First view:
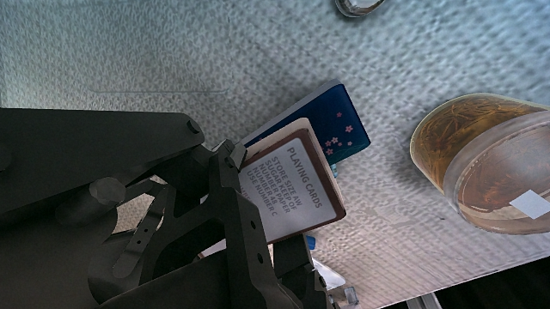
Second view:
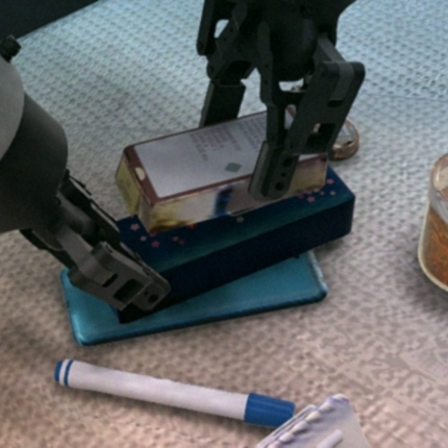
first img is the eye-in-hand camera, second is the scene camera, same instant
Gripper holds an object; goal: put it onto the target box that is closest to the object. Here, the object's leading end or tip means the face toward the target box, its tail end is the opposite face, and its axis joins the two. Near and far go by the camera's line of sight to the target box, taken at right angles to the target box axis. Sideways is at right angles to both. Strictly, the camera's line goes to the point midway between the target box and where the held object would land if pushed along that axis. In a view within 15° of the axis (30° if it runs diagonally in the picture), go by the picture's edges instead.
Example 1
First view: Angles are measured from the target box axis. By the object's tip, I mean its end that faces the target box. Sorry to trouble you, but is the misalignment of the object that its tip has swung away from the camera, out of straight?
Yes
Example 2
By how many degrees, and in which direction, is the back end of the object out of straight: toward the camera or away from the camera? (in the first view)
4°, toward the camera
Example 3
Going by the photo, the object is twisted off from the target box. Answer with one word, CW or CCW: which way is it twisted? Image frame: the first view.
CW
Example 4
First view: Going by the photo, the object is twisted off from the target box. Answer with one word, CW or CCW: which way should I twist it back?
CCW
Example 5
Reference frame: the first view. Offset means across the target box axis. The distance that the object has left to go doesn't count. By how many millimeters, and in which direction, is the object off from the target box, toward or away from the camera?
2.4 mm away from the camera
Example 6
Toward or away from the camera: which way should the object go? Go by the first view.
Toward the camera
